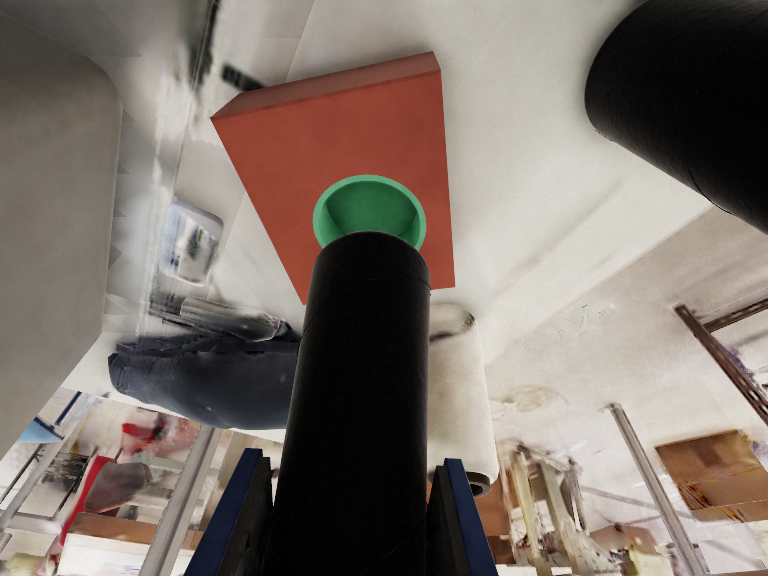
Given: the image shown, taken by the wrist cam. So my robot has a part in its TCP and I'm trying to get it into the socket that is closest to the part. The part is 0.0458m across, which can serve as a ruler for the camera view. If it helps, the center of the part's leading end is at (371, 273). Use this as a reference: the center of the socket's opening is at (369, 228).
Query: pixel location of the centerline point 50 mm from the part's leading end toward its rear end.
(361, 386)
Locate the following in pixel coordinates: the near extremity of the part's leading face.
(376, 228)
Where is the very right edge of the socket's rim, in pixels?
(420, 233)
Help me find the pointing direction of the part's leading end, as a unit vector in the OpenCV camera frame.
[0.04, -0.69, 0.72]
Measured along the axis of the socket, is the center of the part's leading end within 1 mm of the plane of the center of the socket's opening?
no
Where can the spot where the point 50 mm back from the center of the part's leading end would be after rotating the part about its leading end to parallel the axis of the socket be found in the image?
(363, 384)
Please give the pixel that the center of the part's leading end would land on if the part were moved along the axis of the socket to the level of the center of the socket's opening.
(375, 230)
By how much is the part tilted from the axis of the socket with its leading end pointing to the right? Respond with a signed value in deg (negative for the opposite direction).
0.6
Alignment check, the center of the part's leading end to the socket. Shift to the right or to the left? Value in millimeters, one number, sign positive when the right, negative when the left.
-2.5
